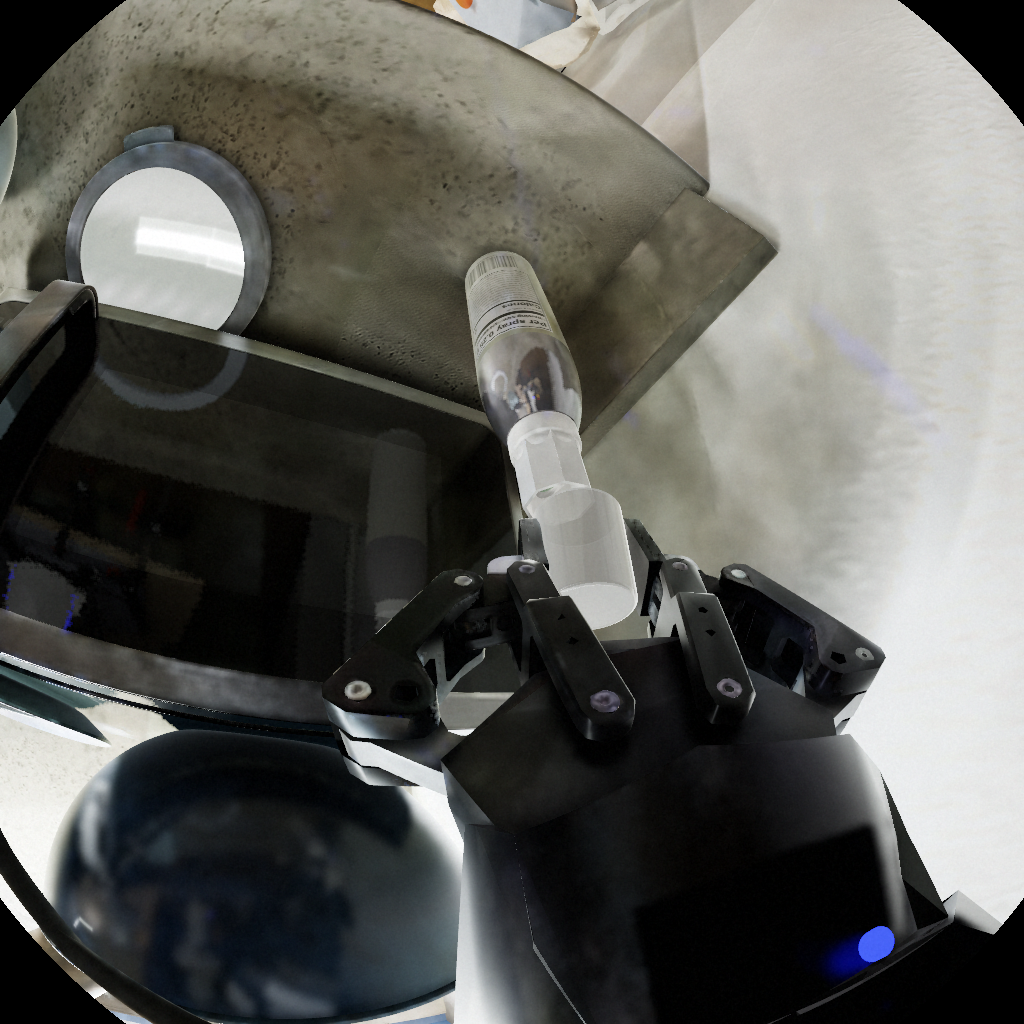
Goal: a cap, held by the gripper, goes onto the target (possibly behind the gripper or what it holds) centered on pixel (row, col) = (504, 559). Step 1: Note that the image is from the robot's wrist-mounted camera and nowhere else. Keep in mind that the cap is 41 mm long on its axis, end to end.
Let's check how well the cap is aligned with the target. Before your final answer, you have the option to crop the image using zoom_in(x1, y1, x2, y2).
zoom_in(460, 490, 670, 700)
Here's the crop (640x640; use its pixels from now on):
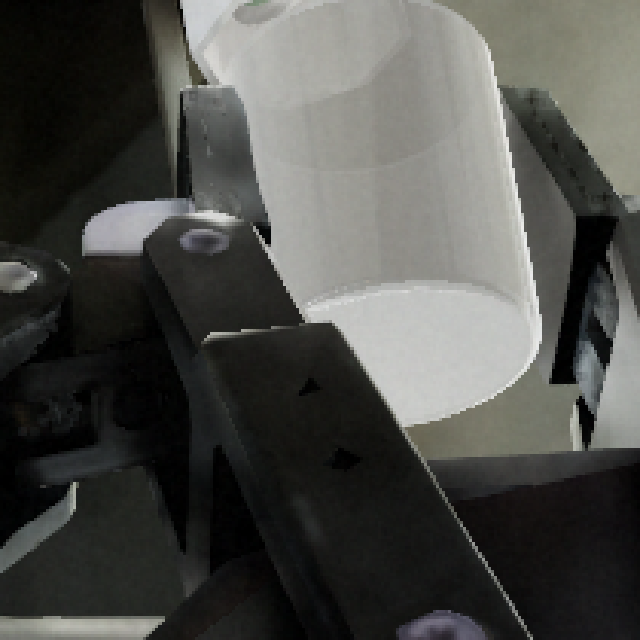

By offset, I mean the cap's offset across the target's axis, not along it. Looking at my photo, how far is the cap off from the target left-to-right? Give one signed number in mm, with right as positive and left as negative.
+5.4 mm

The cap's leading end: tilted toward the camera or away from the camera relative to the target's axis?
away

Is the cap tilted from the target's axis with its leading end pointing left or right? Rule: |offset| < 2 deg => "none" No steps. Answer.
right

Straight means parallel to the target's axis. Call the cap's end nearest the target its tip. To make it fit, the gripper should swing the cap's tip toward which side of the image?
Left

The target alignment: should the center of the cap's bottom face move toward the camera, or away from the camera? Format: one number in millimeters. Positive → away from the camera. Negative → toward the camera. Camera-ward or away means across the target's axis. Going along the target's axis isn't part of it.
-2.0
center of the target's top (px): [303, 44]
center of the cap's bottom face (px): [357, 90]
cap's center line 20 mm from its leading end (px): [376, 214]
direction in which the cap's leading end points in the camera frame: [-0.02, -0.74, 0.67]
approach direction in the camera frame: [-0.14, -0.80, 0.58]
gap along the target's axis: 7.8 mm
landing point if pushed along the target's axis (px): [344, 42]
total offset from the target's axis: 5.7 mm
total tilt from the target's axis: 9 deg
